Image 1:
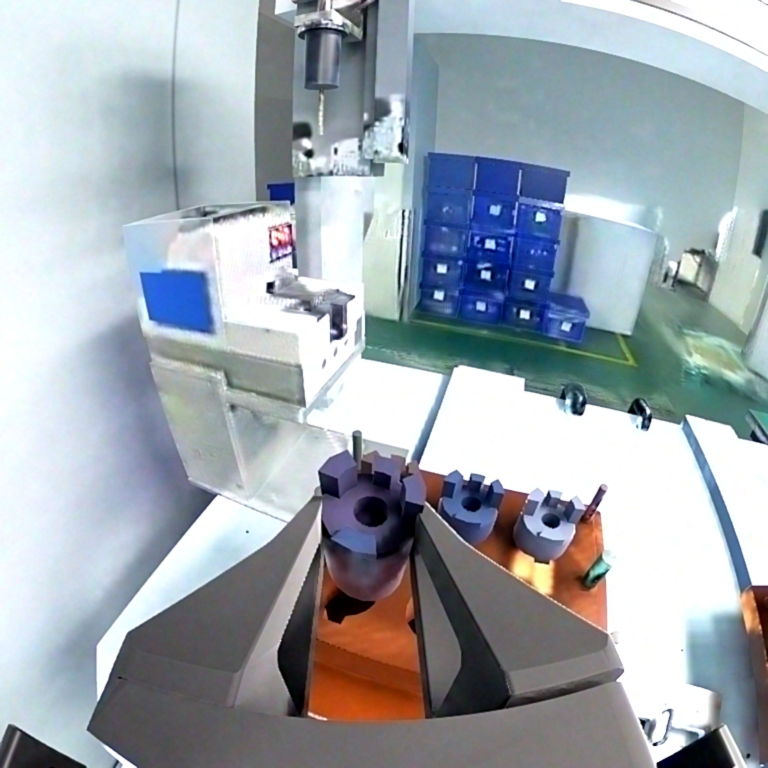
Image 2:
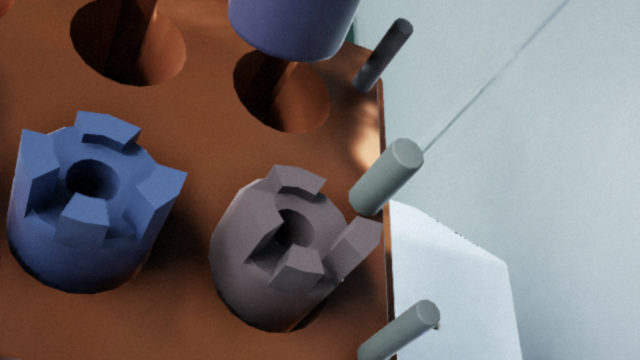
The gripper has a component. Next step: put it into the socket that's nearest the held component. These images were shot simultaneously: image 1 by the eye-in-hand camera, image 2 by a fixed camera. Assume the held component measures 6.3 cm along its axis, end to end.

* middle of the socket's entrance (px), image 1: (346, 590)
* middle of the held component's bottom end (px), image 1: (366, 567)
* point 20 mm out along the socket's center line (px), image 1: (344, 568)
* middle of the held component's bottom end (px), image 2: (283, 29)
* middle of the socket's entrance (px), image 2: (283, 84)
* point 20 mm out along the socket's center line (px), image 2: (313, 34)
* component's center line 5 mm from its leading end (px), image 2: (289, 12)
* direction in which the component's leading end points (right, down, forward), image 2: [-0.34, 0.69, 0.64]
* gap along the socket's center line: 20.9 mm
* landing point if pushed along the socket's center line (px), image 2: (253, 82)
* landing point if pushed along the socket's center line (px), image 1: (366, 590)
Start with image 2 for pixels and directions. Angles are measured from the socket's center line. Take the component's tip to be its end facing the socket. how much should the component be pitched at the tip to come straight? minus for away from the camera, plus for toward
-8.7°
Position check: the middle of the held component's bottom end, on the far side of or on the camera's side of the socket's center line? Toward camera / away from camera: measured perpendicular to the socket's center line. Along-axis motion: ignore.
camera's side
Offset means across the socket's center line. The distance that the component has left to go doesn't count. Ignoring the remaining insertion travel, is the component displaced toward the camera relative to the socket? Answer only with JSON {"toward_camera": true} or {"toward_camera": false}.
{"toward_camera": true}
